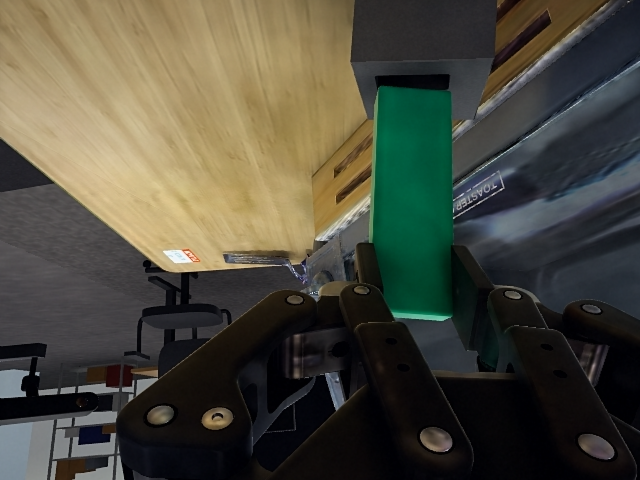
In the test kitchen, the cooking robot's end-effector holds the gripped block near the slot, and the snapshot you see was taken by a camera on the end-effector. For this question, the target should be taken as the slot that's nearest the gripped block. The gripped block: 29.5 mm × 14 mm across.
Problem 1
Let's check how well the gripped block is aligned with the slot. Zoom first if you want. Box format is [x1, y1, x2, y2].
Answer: [230, 0, 560, 330]
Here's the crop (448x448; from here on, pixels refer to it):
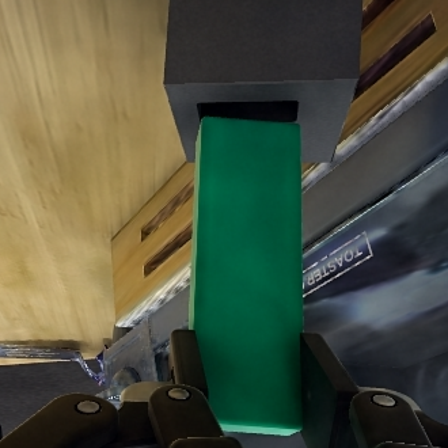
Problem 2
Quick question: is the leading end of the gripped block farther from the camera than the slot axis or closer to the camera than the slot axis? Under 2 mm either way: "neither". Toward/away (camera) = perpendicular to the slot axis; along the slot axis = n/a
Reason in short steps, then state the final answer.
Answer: Leading end at [246, 131], slot at [247, 112]
Gap along the axis ≈ 7.8 mm
Pushed straight in, it lands at [248, 107]
Its miss has a component of 5.3 px closer to the camera
Scale that way ≈ 1.41 px/mm
Offset = 5.3 / 1.41 = 3.8 mm
So: closer
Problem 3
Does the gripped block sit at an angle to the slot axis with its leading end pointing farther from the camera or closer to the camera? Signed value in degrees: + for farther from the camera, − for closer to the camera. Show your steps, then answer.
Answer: If it were straight, the gripped block would be seen about 67° from end-on
It's seen about 56° from end-on
Its back end leans 67 - 56 = 11° closer to the camera, so its leading end points farther from the camera
So: 11
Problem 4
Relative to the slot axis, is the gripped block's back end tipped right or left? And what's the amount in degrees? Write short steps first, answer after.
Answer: Leading end at [246, 131]
50 mm back along its center line: [244, 285]
If it were straight, that would be at [237, 293]
The difference has a component of 6.7 px right
At about 3.5 px/mm, that's 6.7 / 3.5 = 1.9 mm
Its back end leans asin(1.9 / 50) = 2° that way, so its leading end points left
So: right, 2°
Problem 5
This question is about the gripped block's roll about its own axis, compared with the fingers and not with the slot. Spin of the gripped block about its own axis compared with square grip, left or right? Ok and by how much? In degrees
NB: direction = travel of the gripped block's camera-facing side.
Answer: right, 2°
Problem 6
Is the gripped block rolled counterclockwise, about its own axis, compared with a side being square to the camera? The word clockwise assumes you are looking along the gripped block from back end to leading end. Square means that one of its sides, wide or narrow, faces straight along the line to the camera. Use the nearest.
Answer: no
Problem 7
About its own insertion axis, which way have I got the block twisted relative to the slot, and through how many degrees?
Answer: Clockwise, through 13 degrees.
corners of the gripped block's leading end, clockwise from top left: [202, 114], [302, 121], [288, 148], [195, 141]
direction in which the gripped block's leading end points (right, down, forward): [0.07, -0.96, 0.29]
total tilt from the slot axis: 12°
